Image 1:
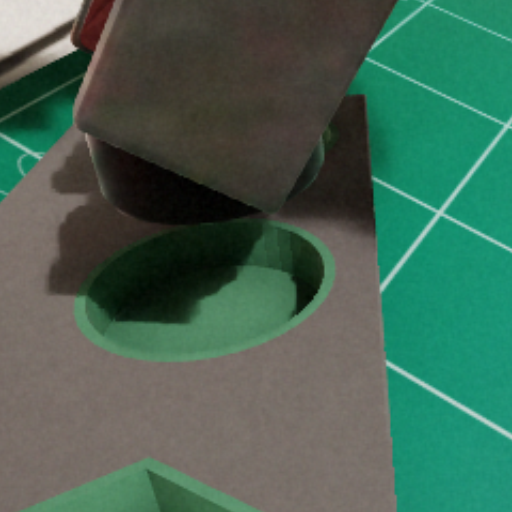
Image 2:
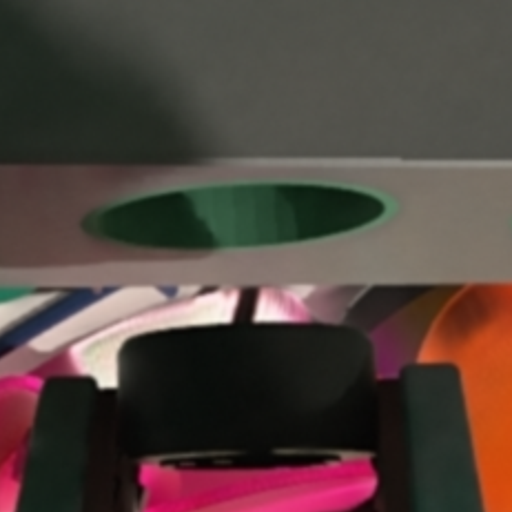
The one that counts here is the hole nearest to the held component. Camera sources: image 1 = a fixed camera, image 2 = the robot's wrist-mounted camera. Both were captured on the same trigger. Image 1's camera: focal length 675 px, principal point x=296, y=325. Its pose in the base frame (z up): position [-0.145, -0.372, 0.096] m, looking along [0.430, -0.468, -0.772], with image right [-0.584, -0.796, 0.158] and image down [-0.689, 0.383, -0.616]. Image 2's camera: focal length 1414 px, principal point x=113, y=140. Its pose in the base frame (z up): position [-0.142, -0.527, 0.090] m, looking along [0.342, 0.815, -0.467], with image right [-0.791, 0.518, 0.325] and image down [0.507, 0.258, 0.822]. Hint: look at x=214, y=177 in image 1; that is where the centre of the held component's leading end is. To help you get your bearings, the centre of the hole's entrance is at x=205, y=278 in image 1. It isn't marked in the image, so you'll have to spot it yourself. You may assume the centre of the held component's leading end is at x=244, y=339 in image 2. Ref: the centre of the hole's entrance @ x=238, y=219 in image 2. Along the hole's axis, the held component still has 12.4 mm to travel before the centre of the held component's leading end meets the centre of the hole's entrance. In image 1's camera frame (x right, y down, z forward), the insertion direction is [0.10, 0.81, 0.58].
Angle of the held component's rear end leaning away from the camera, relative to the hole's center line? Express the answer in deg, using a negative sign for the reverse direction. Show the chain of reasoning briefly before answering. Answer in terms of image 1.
Leading end at x=214, y=177
10 mm back along its center line: x=198, y=84
If it were straight, that would be at x=197, y=85
The difference has a component of 0.4 px away from the camera
At about 2.77 px/mm, that's 0.4 / 2.77 = 0.1 mm
Its rear end leans asin(0.1 / 10) = 1° that way, so its leading end points towards the camera
Answer: +1

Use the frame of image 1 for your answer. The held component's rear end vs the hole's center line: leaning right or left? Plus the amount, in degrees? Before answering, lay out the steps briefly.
Leading end at x=214, y=177
10 mm back along its center line: x=198, y=84
If it were straight, that would be at x=197, y=85
The difference has a component of 0.5 px right
At about 9.82 px/mm, that's 0.5 / 9.82 = 0.1 mm
Its rear end leans asin(0.1 / 10) = 1° that way, so its leading end points left
Answer: 1 degree right

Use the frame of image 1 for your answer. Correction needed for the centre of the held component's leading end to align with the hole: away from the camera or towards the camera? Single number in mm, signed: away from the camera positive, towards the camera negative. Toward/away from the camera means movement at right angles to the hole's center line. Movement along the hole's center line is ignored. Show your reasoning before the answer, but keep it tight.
Image 1: leading end at x=214, y=177, hole at x=205, y=278
Image 2: leading end at x=244, y=339, hole at x=238, y=219
Let g be the gap along the axis, d the offset away from image 1's camera, and s the offset to the right in image 1
s ≈ 3.4 mm
In image 1 it looks 10.7 mm out along the axis: 0.86 g + 0.51 d - 0.01 s = 10.7
In image 2 it looks -0.2 mm across the axis (right is positive): -1.0 d + 0.01 s = -0.2
Solving: g = 12.3 mm, d = 0.2 mm
Answer: -0.2
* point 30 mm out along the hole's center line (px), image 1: x=147, y=9
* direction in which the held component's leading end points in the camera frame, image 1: [0.10, 0.82, 0.57]
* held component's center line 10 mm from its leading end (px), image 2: x=249, y=447
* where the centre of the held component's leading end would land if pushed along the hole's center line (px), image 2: x=236, y=211
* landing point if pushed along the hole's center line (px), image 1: x=232, y=272
